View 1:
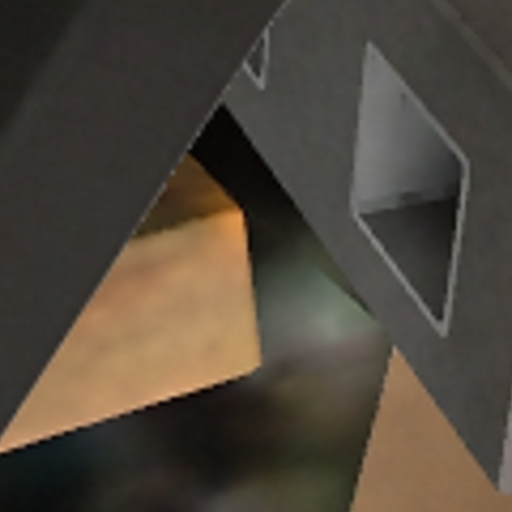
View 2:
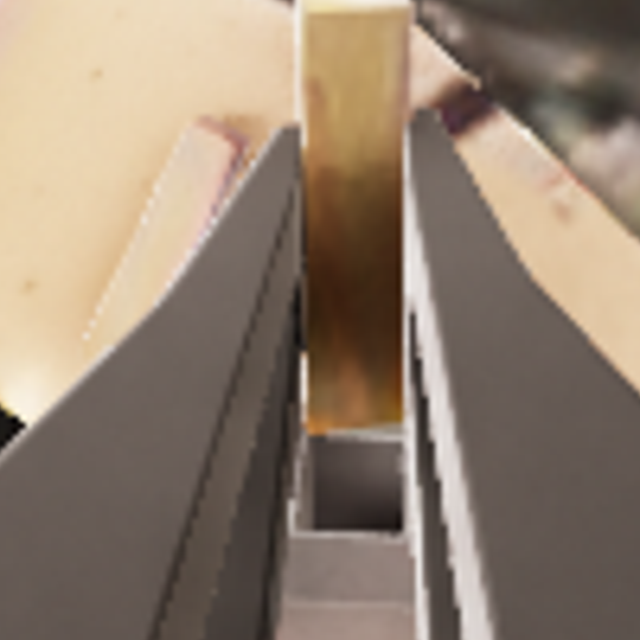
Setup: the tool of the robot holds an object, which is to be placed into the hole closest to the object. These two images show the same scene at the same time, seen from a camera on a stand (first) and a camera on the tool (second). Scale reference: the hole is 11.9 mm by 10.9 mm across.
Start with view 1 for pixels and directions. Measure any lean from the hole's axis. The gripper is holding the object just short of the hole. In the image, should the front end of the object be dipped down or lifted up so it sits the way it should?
down
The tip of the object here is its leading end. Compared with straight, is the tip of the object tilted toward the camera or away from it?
The tip is tilted 2.7° toward the camera.
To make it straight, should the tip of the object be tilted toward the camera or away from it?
The tip should be tilted 2.7° away from the camera.
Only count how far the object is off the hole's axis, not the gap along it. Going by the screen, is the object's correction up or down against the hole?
The correction is up on the screen.
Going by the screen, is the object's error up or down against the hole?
The error is down on the screen.
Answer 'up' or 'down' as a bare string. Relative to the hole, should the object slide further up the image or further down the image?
up
